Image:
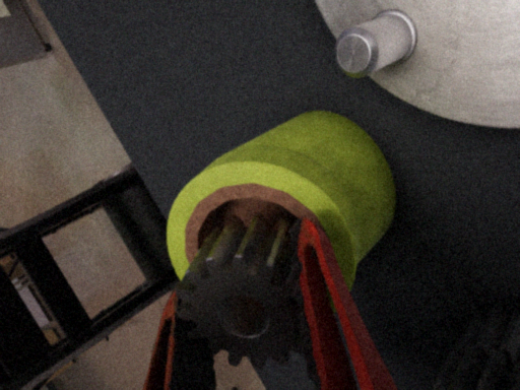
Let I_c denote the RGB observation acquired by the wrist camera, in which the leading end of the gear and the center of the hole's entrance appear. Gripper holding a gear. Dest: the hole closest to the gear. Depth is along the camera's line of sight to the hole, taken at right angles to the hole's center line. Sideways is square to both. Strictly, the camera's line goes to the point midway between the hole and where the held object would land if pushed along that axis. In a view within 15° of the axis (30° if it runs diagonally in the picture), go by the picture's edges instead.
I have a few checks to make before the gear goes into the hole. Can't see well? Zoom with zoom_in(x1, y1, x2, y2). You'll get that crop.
zoom_in(90, 140, 330, 380)
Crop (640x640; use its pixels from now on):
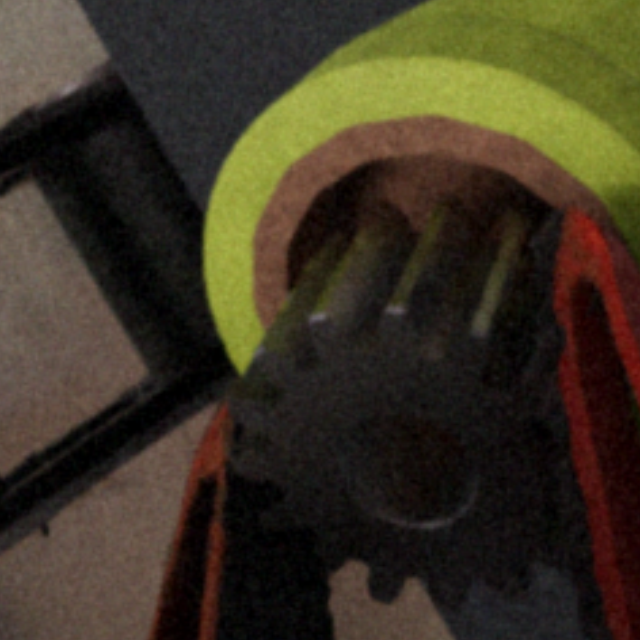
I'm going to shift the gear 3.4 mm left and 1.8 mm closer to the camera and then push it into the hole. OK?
No. Tilt the gear's tail end 4.0° left, pivoting on its leading end. Then make that move, and guide it straight in.
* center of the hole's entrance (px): (441, 308)
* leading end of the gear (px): (456, 337)
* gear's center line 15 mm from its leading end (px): (428, 412)
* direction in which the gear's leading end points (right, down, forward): [0.21, -0.43, 0.88]
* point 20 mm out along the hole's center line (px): (393, 397)
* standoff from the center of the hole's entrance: 1.6 mm
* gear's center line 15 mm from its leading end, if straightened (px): (422, 405)
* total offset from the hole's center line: 3.8 mm
